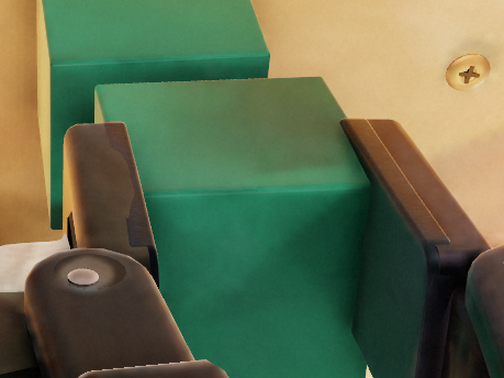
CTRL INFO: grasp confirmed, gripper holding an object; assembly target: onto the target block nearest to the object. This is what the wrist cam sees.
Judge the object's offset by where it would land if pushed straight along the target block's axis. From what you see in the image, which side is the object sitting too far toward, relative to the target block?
The right
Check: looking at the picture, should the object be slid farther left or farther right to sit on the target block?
Farther left
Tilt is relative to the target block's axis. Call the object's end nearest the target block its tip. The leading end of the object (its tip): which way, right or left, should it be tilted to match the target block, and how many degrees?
Right, 3°
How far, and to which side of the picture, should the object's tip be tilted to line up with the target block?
3° to the right
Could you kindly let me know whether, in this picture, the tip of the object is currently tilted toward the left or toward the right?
The tip is tilted toward the left.
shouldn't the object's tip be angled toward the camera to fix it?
yes
